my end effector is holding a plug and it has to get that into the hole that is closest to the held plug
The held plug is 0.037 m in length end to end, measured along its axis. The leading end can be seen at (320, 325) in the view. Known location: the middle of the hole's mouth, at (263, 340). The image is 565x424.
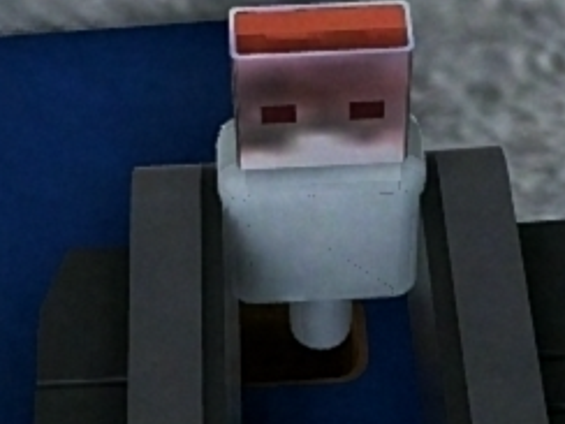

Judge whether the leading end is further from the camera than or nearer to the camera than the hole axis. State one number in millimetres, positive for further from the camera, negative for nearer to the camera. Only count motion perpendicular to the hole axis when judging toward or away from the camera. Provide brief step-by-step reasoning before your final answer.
Leading end at (320, 325), hole at (263, 340)
Gap along the axis ≈ 2.7 mm
Pushed straight in, it lands at (321, 339)
Its miss has a component of 3.1 px nearer to the camera
Scale that way ≈ 10.74 px/mm
Offset = 3.1 / 10.74 = 0.3 mm
Final answer: -0.3

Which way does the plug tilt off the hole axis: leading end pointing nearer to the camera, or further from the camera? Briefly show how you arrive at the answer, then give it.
Leading end at (320, 325)
30 mm back along its center line: (320, 94)
If it were straight, that would be at (315, 126)
The difference has a component of 32.0 px further from the camera
At about 12.12 px/mm, that's 32.0 / 12.12 = 2.6 mm
Its tail end leans asin(2.6 / 30) = 5° that way, so its leading end points nearer to the camera
Final answer: nearer

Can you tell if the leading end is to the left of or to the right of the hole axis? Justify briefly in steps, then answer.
Leading end at (320, 325), hole at (263, 340)
Gap along the axis ≈ 2.7 mm
Pushed straight in, it lands at (321, 339)
Its miss has a component of 57.3 px to the right
Scale that way ≈ 11.89 px/mm
Offset = 57.3 / 11.89 = 4.8 mm
Final answer: right
